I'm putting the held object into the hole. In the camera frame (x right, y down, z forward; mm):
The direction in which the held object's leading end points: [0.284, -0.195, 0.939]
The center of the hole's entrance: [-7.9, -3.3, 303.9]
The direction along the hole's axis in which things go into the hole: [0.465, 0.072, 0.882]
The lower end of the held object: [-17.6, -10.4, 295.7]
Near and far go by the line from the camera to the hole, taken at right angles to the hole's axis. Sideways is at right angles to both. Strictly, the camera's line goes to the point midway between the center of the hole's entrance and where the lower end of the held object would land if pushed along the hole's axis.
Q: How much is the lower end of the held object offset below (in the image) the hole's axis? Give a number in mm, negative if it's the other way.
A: -5.4

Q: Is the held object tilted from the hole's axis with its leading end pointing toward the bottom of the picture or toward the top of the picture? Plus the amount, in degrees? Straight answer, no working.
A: 13° up

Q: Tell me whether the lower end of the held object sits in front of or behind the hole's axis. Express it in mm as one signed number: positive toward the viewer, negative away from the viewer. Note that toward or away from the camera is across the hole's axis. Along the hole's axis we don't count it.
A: -5.7

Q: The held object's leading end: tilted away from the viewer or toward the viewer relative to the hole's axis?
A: away
